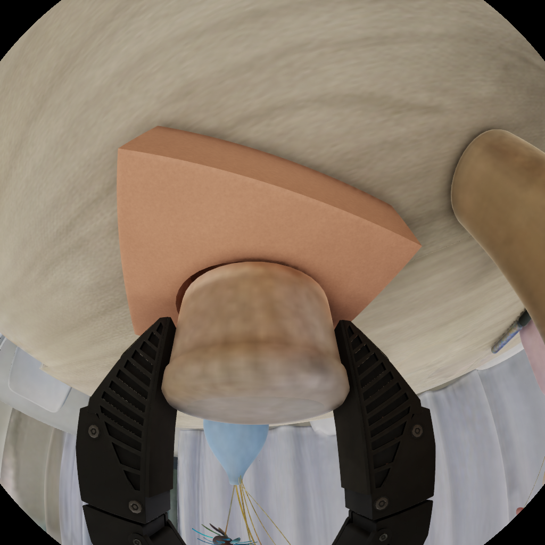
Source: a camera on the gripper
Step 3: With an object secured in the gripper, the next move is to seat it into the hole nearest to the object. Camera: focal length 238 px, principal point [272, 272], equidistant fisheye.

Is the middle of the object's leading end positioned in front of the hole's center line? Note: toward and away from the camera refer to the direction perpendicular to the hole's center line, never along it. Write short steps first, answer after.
Leading end at [255, 314], hole at [247, 315]
Gap along the axis ≈ 2.1 mm
Pushed straight in, it lands at [255, 310]
Its miss has a component of 4.9 px toward the viewer
Scale that way ≈ 1.26 px/mm
Offset = 4.9 / 1.26 = 3.9 mm
=> Yes
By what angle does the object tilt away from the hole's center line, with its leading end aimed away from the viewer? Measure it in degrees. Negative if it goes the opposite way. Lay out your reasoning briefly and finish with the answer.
Leading end at [255, 314]
30 mm back along its center line: [255, 378]
If it were straight, that would be at [254, 379]
The difference has a component of 0.4 px toward the viewer
At about 0.86 px/mm, that's 0.4 / 0.86 = 0.5 mm
Its rear end leans asin(0.5 / 30) = 1° that way, so its leading end points away from the viewer
=> 1
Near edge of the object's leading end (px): [257, 259]
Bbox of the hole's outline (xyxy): [176, 262, 320, 347]
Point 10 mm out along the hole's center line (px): [247, 334]
